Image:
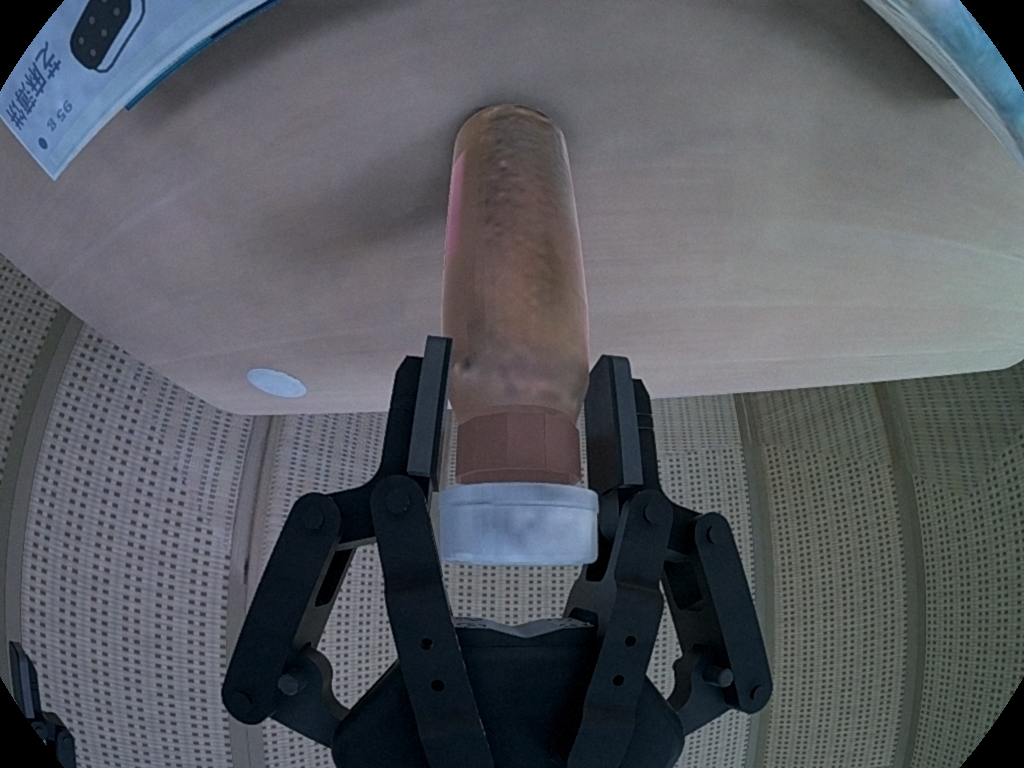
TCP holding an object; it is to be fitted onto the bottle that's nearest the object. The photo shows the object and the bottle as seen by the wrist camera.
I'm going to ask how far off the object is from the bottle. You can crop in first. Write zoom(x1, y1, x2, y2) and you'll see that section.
zoom(410, 330, 660, 580)
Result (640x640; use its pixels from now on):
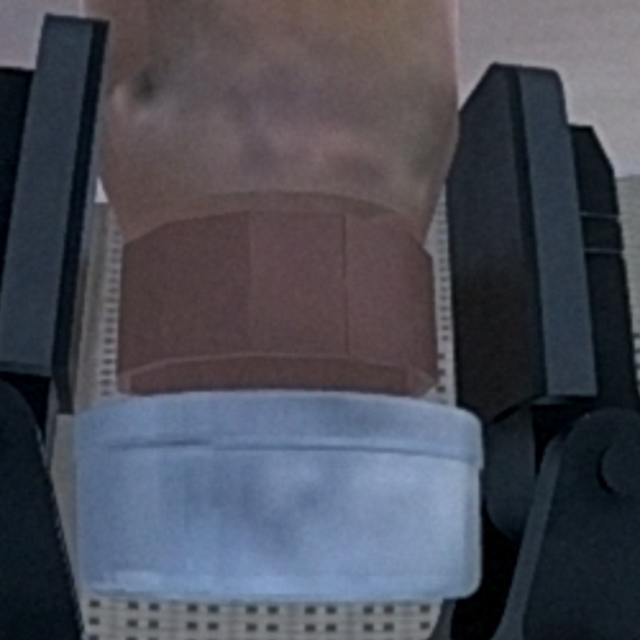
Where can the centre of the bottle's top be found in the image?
(275, 391)
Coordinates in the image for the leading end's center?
(277, 429)
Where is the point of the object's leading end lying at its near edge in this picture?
(278, 389)
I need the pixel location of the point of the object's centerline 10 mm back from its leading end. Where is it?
(276, 527)
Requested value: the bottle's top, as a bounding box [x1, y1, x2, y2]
[113, 354, 436, 418]
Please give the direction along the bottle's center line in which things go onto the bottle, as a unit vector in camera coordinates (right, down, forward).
[0.02, -0.90, 0.43]
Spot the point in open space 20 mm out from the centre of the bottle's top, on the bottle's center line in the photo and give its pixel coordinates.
(272, 576)
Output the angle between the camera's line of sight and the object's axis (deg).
80
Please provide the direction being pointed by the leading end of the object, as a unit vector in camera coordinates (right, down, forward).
[0.01, -0.90, 0.43]
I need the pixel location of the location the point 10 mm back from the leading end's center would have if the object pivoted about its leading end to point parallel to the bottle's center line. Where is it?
(275, 527)
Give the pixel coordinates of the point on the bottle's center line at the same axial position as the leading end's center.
(274, 438)
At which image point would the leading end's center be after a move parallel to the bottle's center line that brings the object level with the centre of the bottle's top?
(277, 380)
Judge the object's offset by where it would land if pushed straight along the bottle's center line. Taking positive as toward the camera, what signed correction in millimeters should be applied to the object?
-6 mm
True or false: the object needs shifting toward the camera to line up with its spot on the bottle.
False
